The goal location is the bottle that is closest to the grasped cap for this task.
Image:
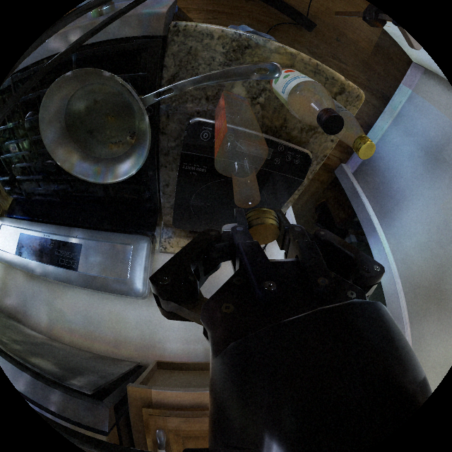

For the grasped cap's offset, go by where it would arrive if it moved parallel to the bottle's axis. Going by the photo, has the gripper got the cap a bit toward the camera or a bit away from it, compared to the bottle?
A bit away from the camera, 2.3 mm.
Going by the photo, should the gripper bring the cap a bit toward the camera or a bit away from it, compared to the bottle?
A bit toward the camera, 2.3 mm.
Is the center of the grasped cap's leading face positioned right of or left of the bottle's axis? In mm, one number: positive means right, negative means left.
8.1
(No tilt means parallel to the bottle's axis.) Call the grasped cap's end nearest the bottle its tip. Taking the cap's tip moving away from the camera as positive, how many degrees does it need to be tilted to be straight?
-6°
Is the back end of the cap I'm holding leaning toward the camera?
Yes.
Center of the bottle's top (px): (247, 199)
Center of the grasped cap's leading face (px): (259, 219)
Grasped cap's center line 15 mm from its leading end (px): (262, 233)
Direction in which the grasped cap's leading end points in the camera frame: [-0.01, -0.79, 0.62]
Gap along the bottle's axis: 22.6 mm
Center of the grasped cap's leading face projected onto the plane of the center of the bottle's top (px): (256, 200)
